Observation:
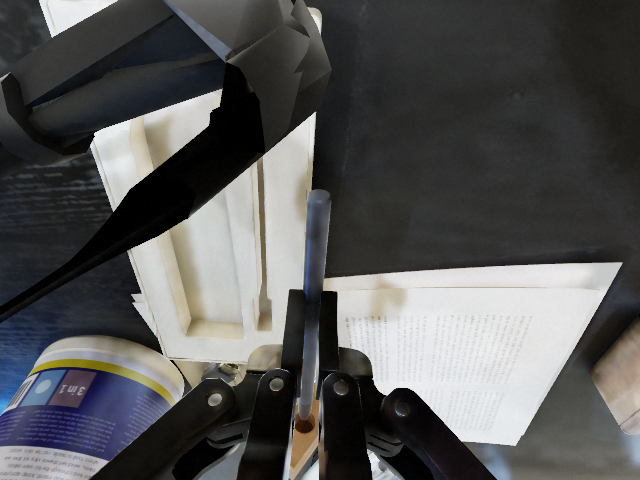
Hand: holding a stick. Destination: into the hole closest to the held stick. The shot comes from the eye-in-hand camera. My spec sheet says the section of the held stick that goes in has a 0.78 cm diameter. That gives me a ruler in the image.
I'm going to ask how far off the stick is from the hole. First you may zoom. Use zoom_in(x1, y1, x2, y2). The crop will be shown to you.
zoom_in(260, 360, 360, 460)
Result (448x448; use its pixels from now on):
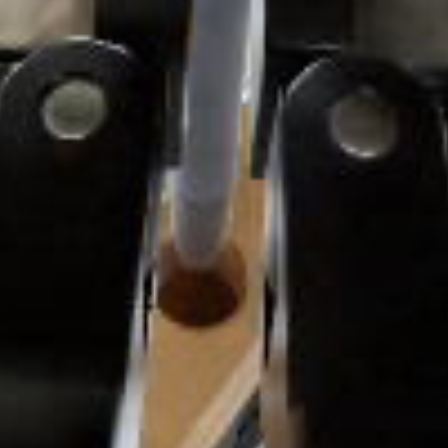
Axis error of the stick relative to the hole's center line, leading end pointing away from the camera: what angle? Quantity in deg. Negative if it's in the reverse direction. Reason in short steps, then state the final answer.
Leading end at (198, 255)
50 mm back along its center line: (212, 48)
If it were straight, that would be at (215, 57)
The difference has a component of 8.7 px further from the camera
At about 7.99 px/mm, that's 8.7 / 7.99 = 1.1 mm
Its back end leans asin(1.1 / 50) = 1° that way, so its leading end points nearer to the camera
Answer: -1
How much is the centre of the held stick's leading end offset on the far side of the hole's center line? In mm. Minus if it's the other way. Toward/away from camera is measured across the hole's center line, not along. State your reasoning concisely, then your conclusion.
Leading end at (198, 255), hole at (199, 277)
Gap along the axis ≈ 3.2 mm
Pushed straight in, it lands at (197, 265)
Its miss has a component of 11.6 px further from the camera
Scale that way ≈ 7.56 px/mm
Offset = 11.6 / 7.56 = 1.5 mm
Answer: 1.5
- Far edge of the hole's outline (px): (203, 228)
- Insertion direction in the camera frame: [-0.07, 0.77, 0.64]
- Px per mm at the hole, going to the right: 7.4
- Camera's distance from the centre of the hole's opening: 24.5 cm
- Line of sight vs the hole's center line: 24°
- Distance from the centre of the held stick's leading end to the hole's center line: 1.6 mm
